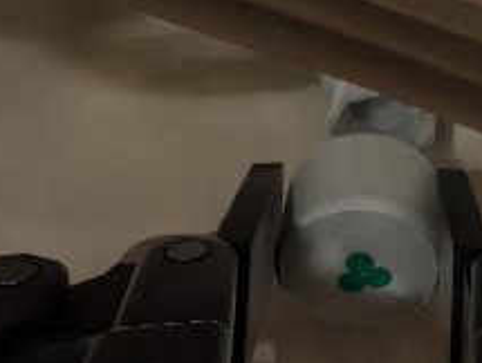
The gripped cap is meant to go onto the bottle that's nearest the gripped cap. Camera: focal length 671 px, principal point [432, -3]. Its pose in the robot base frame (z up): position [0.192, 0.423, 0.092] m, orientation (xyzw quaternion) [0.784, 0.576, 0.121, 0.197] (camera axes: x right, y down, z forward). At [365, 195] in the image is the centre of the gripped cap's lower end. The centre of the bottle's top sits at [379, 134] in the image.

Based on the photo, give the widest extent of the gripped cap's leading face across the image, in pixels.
151 px
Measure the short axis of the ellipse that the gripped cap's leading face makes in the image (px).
117 px
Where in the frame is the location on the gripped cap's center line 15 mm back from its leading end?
[360, 253]
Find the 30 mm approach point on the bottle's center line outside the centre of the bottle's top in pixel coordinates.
[361, 237]
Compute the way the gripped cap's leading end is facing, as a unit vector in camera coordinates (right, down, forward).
[-0.03, -0.42, 0.90]
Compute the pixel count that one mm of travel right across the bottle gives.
4.5
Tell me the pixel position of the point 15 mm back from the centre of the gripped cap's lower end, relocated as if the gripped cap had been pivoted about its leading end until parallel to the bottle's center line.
[354, 254]
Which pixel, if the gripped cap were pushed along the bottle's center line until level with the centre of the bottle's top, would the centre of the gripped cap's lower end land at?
[376, 133]
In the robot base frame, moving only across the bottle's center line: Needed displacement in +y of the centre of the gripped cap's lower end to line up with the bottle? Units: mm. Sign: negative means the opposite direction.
+0.5
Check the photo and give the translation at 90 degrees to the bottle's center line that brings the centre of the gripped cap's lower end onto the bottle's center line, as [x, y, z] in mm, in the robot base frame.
[0.4, 0.5, 0.0]
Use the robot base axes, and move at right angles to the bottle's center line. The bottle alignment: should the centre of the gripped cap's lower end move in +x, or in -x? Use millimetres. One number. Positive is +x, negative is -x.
+0.4
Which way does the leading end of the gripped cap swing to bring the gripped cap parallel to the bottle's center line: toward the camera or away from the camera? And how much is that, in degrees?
toward, 2.2°
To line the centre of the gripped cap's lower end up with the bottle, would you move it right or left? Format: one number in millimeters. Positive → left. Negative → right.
-0.6
